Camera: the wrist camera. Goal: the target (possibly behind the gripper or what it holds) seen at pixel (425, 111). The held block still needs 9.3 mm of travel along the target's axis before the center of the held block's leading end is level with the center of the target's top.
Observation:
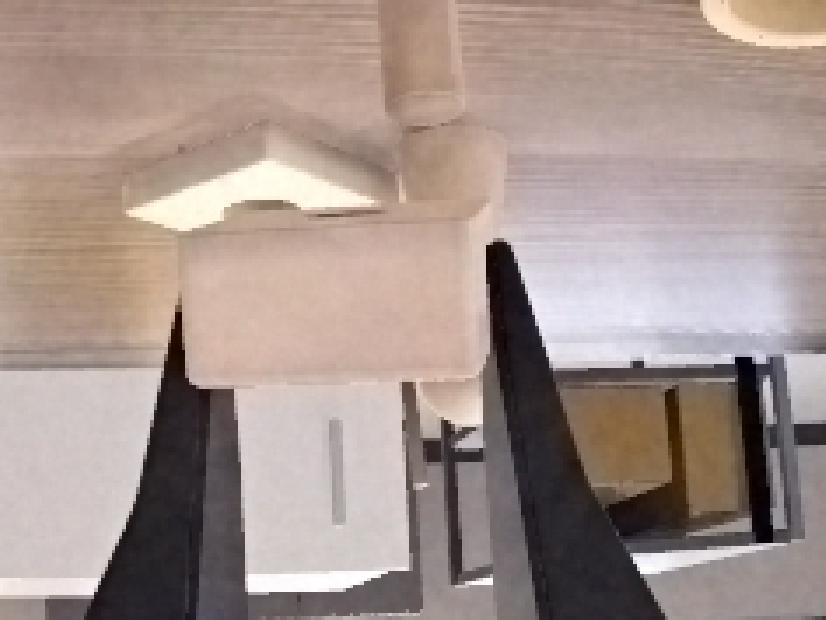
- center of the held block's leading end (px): (344, 214)
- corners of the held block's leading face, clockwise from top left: (170, 235), (241, 212), (491, 197), (475, 216)
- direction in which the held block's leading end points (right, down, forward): [-0.07, -0.99, -0.13]
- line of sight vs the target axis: 66 degrees
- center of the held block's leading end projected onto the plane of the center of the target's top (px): (339, 134)

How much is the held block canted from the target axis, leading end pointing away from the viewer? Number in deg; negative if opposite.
-23

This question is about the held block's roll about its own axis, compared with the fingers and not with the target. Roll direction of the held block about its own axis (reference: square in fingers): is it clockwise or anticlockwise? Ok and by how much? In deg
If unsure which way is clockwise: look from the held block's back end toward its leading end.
anticlockwise, 9 degrees

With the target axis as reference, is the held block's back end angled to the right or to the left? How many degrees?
0 degrees

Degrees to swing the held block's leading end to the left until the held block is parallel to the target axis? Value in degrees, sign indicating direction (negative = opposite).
0

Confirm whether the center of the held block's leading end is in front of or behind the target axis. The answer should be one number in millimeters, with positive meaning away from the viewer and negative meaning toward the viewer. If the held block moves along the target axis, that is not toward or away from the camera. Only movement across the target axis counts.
4.7
